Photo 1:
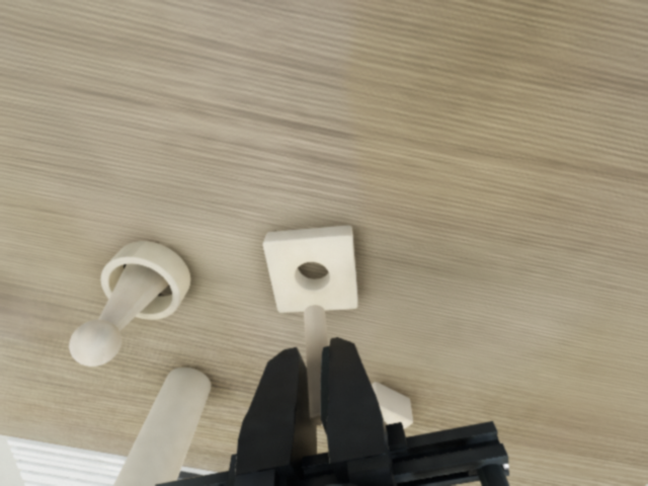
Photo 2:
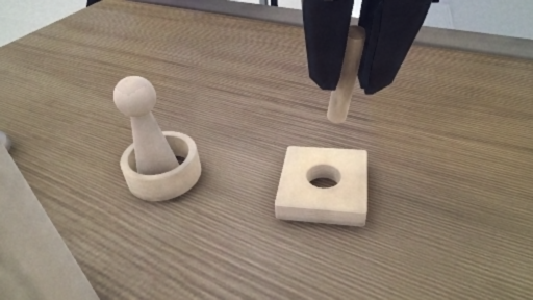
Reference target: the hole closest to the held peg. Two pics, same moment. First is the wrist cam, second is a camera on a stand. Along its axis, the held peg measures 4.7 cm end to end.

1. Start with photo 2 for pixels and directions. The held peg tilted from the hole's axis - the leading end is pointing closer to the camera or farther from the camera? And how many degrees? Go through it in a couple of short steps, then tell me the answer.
If it were straight, the held peg would be seen about 55° from end-on
It's seen about 44° from end-on
Its rear end leans 55 - 44 = 11° closer to the camera, so its leading end points farther from the camera
Answer: farther, 11 degrees
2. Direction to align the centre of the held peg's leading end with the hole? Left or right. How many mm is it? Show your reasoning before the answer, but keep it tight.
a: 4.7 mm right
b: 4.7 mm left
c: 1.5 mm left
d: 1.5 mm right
Leading end at (336, 117), hole at (323, 175)
Gap along the axis ≈ 32.2 mm
Pushed straight in, it lands at (333, 168)
Its miss has a component of 9.4 px right
Scale that way ≈ 1.98 px/mm
Offset = 9.4 / 1.98 = 4.7 mm
Answer: b
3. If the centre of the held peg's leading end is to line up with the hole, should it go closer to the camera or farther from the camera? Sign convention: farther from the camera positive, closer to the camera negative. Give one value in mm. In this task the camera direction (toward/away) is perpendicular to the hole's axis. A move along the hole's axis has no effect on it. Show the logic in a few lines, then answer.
Photo 2: leading end at (336, 117), hole at (323, 175)
Photo 1: leading end at (314, 310), hole at (312, 277)
Let g be the gap along the axis, d the offset away from photo 2's camera, and s the offset to the right in photo 2
s ≈ 4.8 mm
In photo 2 it looks 27.1 mm out along the axis: 0.73 g + 0.69 d - 0.01 s = 27.1
In photo 1 it looks 14.0 mm out along the axis: 0.6 g - 0.77 d - 0.23 s = 14.0
Solving: g = 32.1 mm, d = 5.4 mm
Answer: -5.4
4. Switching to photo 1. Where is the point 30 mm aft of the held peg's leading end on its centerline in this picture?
(319, 375)
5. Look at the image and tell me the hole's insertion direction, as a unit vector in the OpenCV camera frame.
[0.06, -0.52, 0.85]
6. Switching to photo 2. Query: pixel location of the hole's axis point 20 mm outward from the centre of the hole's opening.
(324, 144)
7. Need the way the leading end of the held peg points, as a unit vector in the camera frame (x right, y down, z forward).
[-0.02, 0.62, 0.78]
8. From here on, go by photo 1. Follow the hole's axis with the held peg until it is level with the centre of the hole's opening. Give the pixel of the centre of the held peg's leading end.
(319, 267)
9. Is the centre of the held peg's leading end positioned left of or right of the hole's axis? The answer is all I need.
right
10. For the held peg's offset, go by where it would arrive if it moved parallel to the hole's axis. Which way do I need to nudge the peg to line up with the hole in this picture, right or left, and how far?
Left, 3.1 mm
